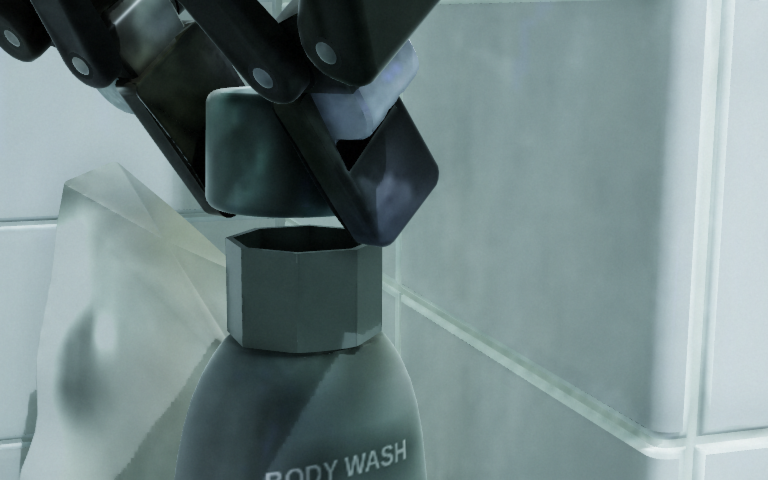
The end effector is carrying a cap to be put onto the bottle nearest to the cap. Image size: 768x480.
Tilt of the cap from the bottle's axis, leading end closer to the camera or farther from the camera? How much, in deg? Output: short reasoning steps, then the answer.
Leading end at x=297, y=206
10 mm back along its center line: x=297, y=156
If it were straight, that would be at x=297, y=156
The difference has a component of 0.1 px farther from the camera
At about 0.58 px/mm, that's 0.1 / 0.58 = 0.2 mm
Its top leans asin(0.2 / 10) = 1° that way, so its leading end points closer to the camera
Final answer: 1° closer
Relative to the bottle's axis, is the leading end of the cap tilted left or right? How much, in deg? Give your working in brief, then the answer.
Leading end at x=297, y=206
10 mm back along its center line: x=297, y=156
If it were straight, that would be at x=297, y=156
The difference has a component of 0.5 px right
At about 5.05 px/mm, that's 0.5 / 5.05 = 0.1 mm
Its top leans asin(0.1 / 10) = 1° that way, so its leading end points left
Final answer: 1° left
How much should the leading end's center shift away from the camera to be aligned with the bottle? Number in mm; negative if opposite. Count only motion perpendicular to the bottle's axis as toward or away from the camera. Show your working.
Leading end at x=297, y=206, bottle at x=303, y=237
Gap along the axis ≈ 6.6 mm
Pushed straight on, it lands at x=297, y=238
Its miss has a component of 1.0 px closer to the camera
Scale that way ≈ 0.9 px/mm
Offset = 1.0 / 0.9 = 1.1 mm
Final answer: 1.1
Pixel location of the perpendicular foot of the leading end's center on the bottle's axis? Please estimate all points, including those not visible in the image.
x=302, y=205
